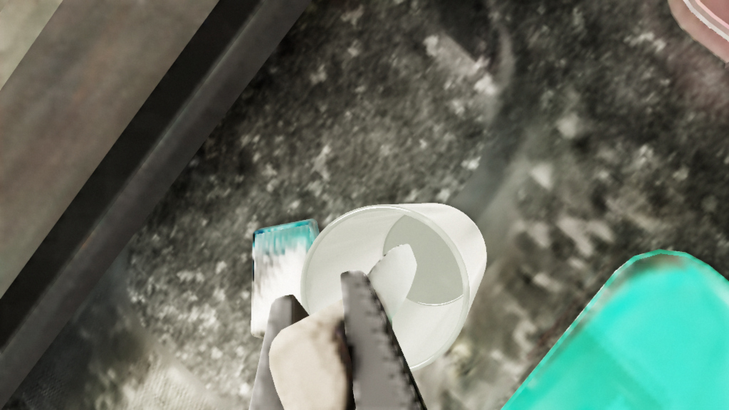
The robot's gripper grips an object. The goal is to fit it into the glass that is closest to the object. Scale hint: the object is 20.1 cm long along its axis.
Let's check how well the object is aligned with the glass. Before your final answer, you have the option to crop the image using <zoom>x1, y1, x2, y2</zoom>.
<zoom>210, 20, 600, 410</zoom>
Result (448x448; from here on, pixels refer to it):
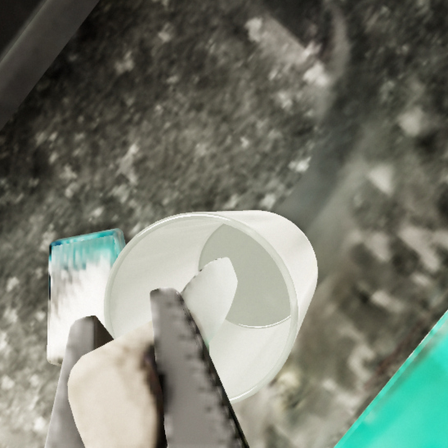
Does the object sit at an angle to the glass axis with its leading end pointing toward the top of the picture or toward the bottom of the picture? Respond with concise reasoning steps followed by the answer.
Leading end at (232, 270)
50 mm back along its center line: (218, 280)
If it were straight, that would be at (200, 287)
The difference has a component of 7.7 px toward the top of the picture
At about 3.6 px/mm, that's 7.7 / 3.6 = 2.1 mm
Its rear end leans asin(2.1 / 50) = 2° that way, so its leading end points toward the bottom of the picture
So: Down
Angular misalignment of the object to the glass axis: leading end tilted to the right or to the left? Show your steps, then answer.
Leading end at (232, 270)
50 mm back along its center line: (218, 280)
If it were straight, that would be at (200, 287)
The difference has a component of 18.5 px to the right
At about 3.54 px/mm, that's 18.5 / 3.54 = 5.2 mm
Its rear end leans asin(5.2 / 50) = 6° that way, so its leading end points to the left
So: Left
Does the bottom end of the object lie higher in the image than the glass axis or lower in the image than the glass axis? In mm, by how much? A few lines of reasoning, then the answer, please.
Leading end at (232, 270), glass at (197, 311)
Gap along the axis ≈ 1.7 mm
Pushed straight in, it lands at (233, 269)
Its miss has a component of 42.3 px toward the top of the picture
Scale that way ≈ 2.97 px/mm
Offset = 42.3 / 2.97 = 14.2 mm
So: 14.2 mm higher
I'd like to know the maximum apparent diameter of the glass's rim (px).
186
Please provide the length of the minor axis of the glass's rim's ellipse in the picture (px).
177
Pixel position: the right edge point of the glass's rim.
(291, 314)
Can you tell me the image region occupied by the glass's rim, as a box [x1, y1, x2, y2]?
[110, 219, 289, 402]
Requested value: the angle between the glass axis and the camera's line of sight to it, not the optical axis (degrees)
15
